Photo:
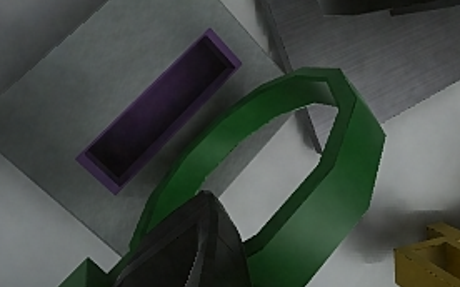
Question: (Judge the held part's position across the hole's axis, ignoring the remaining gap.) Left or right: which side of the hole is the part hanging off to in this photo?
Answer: right

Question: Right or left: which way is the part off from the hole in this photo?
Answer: It's off to the right.

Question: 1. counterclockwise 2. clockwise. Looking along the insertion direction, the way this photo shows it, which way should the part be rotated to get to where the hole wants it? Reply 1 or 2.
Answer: 1

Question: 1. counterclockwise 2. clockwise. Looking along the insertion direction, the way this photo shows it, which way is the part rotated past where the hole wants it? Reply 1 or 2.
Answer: 2

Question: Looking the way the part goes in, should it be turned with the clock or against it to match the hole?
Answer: Against it

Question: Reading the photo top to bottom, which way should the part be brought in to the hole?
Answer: Toward the top

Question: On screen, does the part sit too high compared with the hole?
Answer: No
